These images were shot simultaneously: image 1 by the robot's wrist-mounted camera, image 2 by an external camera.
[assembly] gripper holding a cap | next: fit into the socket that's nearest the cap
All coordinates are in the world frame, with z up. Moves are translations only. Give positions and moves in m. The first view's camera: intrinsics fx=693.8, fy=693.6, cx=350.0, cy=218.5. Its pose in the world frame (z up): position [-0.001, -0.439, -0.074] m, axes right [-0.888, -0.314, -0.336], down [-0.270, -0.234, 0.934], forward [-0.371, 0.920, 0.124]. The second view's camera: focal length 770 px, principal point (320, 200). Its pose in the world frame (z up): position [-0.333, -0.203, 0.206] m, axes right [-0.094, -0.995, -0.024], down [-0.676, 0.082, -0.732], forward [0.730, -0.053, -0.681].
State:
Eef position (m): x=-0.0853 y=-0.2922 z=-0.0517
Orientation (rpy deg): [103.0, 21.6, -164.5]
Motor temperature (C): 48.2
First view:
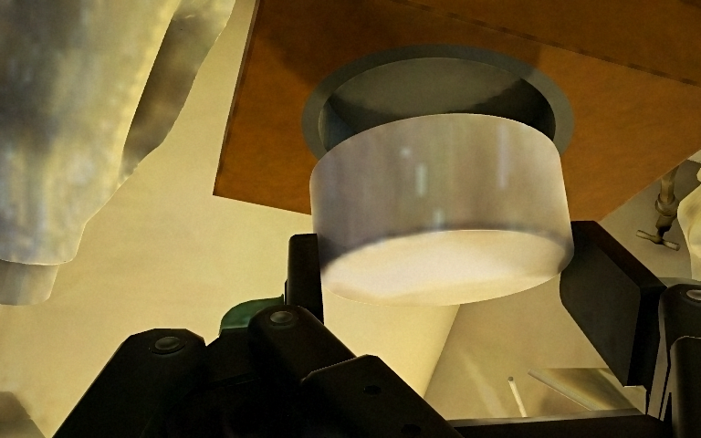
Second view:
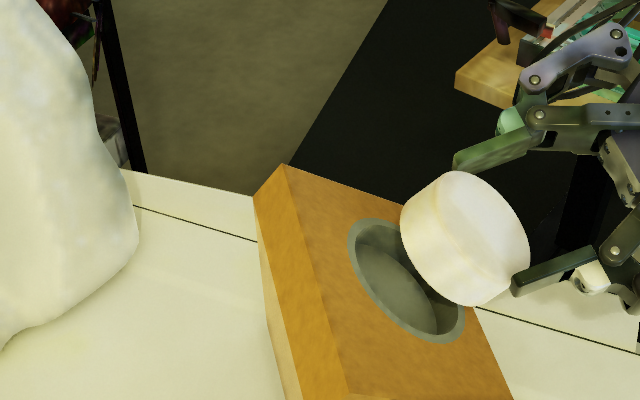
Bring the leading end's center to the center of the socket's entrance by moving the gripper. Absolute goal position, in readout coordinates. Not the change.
x=-0.0920 y=-0.2723 z=-0.0615

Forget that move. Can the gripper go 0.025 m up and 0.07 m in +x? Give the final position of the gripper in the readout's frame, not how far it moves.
x=-0.0153 y=-0.2922 z=-0.0267
